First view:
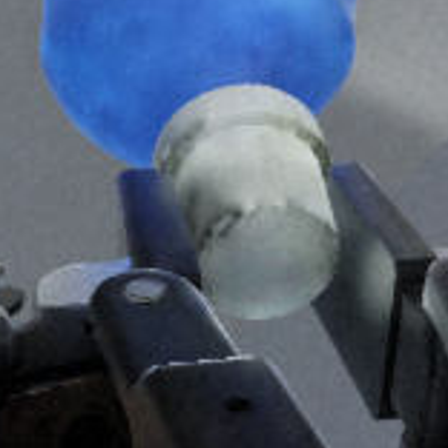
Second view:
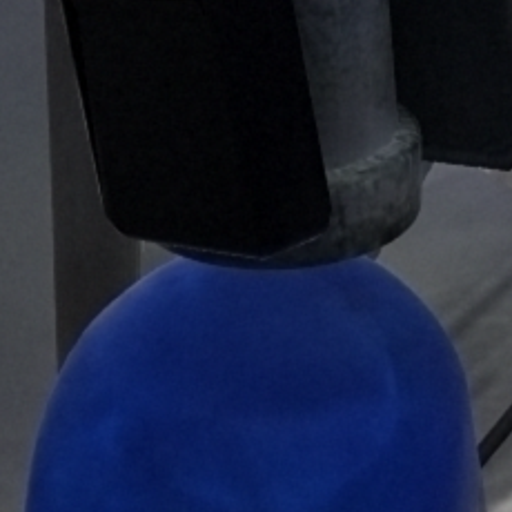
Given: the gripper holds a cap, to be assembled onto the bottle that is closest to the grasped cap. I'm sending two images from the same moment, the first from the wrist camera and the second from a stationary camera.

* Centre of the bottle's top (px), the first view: [201, 136]
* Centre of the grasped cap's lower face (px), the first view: [238, 158]
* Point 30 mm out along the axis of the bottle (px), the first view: [188, 298]
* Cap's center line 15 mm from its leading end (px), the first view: [255, 219]
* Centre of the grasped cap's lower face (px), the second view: [276, 206]
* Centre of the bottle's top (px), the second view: [260, 324]
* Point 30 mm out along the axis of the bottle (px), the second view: [268, 63]
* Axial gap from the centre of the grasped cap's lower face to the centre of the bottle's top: 7.6 mm
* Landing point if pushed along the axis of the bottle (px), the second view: [274, 268]
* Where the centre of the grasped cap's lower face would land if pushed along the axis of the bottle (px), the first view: [239, 120]
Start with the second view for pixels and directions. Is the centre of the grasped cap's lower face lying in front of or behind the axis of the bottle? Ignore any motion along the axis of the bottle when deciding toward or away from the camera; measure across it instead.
Behind
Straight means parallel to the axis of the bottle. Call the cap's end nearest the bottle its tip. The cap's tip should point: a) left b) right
a
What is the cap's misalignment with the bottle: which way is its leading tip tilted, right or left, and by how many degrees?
Right, 3.1 degrees
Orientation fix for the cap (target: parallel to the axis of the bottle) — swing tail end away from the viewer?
No
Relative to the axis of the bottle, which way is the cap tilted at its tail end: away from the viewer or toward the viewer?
Away
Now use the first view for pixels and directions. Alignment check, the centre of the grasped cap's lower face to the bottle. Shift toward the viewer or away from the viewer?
Away
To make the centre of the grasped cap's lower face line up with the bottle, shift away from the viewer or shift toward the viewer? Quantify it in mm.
4.1 mm away
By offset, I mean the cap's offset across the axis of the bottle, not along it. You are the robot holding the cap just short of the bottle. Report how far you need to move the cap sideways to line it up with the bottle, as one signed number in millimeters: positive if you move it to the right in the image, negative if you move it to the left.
-5.6 mm
